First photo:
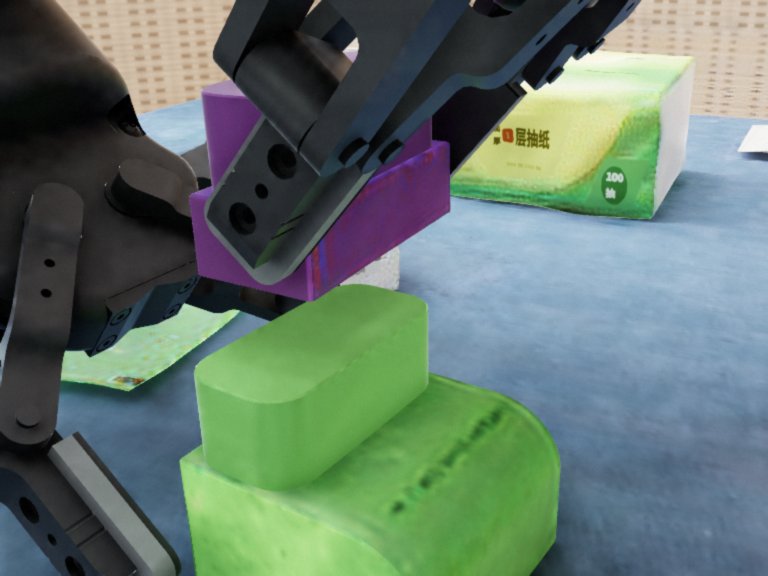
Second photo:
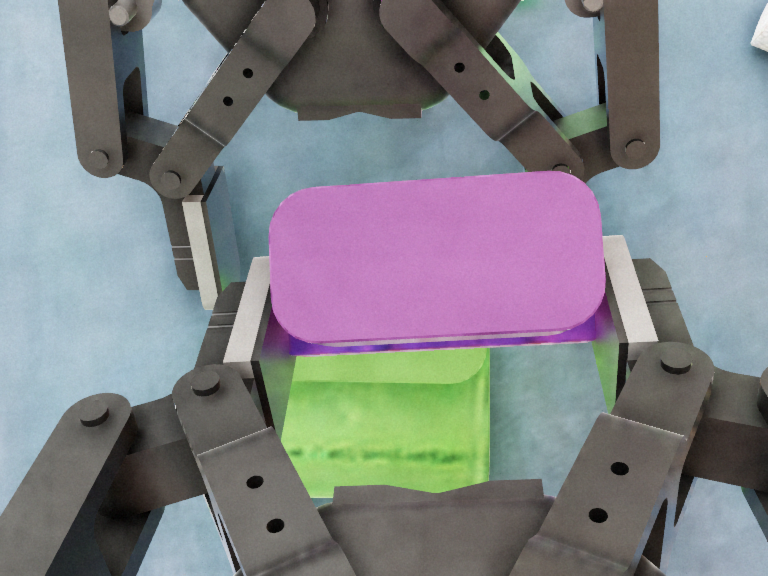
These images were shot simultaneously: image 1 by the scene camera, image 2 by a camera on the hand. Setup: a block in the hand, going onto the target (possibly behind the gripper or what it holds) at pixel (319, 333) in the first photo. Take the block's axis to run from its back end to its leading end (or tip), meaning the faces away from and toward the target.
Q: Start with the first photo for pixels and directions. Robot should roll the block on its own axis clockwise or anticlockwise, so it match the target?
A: clockwise
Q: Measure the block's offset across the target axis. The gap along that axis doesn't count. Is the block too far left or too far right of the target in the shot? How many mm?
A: Right, 4.6 mm
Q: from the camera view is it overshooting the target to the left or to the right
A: to the right
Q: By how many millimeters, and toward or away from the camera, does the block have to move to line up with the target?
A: 20.5 mm toward the camera.
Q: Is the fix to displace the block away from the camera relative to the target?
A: No
